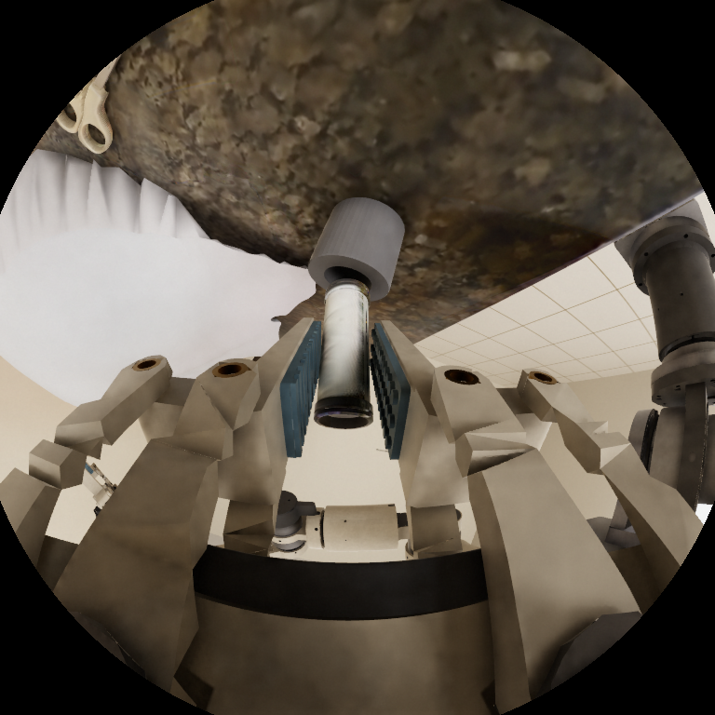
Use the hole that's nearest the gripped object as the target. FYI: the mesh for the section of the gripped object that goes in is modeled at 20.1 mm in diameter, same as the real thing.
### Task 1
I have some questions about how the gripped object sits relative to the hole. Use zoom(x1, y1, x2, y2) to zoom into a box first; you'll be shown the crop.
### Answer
zoom(220, 210, 440, 430)
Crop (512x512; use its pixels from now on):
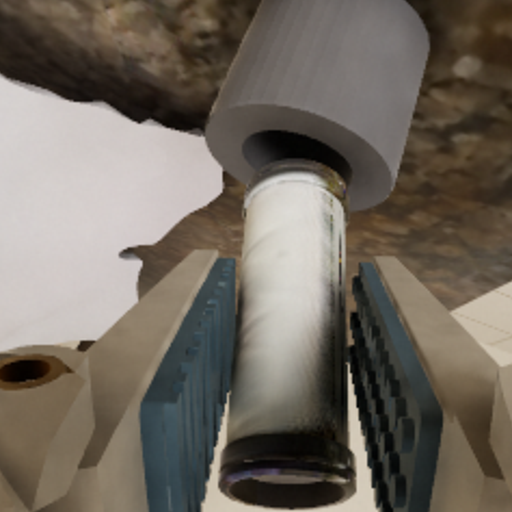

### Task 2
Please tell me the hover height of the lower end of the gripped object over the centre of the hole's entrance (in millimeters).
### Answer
7.1 mm

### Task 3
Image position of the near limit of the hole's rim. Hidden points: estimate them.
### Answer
[306, 135]

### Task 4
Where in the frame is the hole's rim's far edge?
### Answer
[289, 188]

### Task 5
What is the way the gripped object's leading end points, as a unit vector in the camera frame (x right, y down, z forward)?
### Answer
[0.00, -0.86, 0.52]

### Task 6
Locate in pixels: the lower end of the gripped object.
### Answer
[296, 195]

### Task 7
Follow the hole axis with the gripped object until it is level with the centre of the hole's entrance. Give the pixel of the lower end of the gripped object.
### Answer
[306, 165]

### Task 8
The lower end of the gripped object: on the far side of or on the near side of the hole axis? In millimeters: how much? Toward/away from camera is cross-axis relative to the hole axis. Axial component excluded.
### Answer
near side, 0.8 mm

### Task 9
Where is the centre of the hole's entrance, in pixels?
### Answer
[296, 163]

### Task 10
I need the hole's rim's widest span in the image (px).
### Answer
115 px

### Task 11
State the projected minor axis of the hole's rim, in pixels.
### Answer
55 px

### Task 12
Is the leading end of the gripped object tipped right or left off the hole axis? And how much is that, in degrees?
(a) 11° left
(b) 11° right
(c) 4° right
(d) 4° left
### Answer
a

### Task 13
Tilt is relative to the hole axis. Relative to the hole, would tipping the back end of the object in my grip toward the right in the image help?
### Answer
No

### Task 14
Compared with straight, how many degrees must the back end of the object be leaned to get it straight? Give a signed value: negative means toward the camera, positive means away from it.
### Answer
+20°
